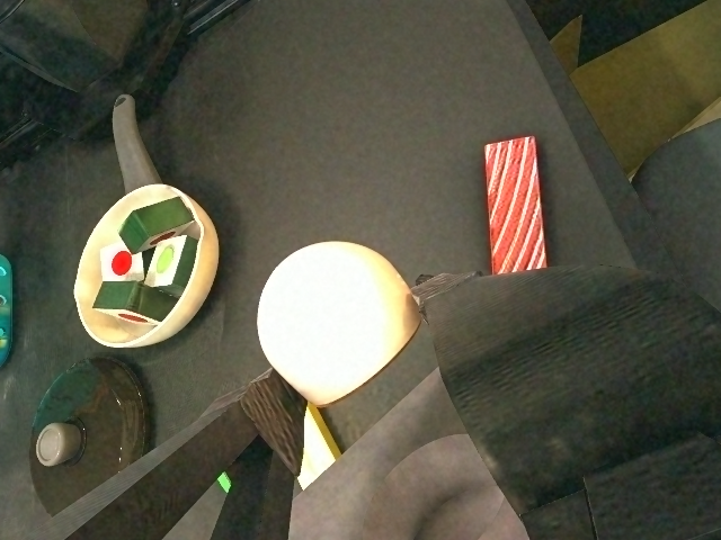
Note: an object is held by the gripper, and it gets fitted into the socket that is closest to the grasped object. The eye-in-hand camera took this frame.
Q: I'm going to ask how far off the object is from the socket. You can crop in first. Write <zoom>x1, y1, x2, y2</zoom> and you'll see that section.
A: <zoom>260, 140, 660, 540</zoom>
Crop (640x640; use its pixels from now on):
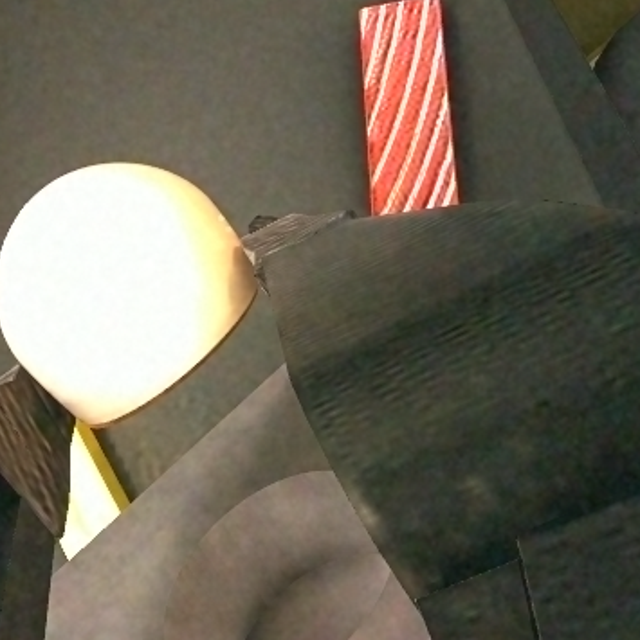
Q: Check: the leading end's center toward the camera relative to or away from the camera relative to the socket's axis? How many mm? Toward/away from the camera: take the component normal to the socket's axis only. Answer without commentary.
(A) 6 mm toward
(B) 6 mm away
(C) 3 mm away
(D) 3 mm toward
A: B
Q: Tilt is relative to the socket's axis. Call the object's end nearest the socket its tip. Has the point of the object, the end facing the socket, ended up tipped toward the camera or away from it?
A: Toward the camera
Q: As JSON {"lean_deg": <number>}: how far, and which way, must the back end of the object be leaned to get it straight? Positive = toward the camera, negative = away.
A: {"lean_deg": 2}
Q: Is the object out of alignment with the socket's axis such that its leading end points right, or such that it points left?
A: Right
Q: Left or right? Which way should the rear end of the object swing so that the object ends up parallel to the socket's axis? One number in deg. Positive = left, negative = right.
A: -5
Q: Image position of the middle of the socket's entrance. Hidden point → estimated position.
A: (273, 567)
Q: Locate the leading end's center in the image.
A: (172, 344)
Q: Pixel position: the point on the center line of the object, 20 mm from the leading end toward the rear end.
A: (91, 248)
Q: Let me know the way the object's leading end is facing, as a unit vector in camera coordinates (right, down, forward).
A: [0.63, 0.77, 0.11]
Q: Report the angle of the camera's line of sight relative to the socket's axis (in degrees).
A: 55
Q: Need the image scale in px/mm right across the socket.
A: 6.5
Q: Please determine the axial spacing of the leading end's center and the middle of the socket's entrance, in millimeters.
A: 36
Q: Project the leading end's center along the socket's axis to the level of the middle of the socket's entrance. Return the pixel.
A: (292, 520)
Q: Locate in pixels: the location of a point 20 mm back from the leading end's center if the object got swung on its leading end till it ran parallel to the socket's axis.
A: (102, 241)
